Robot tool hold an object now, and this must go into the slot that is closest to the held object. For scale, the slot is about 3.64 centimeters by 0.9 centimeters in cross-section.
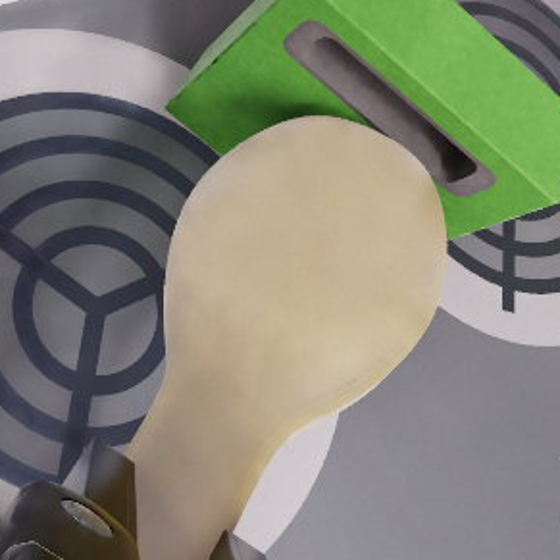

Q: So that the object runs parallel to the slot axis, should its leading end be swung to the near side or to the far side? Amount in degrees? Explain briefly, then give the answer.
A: Leading end at (372, 135)
50 mm back along its center line: (246, 365)
If it were straight, that would be at (247, 362)
The difference has a component of 2.9 px to the far side
At about 2.33 px/mm, that's 2.9 / 2.33 = 1.2 mm
Its back end leans asin(1.2 / 50) = 1° that way, so its leading end points to the near side
=> 1° to the far side

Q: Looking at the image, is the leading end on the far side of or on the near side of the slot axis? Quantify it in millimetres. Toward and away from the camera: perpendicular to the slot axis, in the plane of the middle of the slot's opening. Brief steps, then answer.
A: Leading end at (372, 135), slot at (389, 112)
Gap along the axis ≈ 0.6 mm
Pushed straight in, it lands at (374, 132)
Its miss has a component of 24.7 px to the far side
Scale that way ≈ 3.76 px/mm
Offset = 24.7 / 3.76 = 6.6 mm
=> 6.6 mm to the far side

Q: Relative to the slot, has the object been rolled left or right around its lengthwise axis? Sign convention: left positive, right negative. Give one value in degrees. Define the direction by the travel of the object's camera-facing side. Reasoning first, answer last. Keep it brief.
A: Across its leading end, its midline runs from (331, 115) to (414, 154)
Matched to the slot, that would run from (339, 106) to (405, 162)
So it's rolled about 23° left
=> 23

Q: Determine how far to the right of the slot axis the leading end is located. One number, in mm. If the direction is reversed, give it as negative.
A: -0.6

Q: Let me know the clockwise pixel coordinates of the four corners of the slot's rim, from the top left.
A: (296, 56), (326, 32), (483, 170), (446, 185)

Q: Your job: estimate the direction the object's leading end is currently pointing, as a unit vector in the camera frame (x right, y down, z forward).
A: [0.51, -0.77, 0.40]

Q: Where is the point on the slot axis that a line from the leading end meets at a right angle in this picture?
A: (387, 115)

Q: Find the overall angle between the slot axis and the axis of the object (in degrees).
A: 1
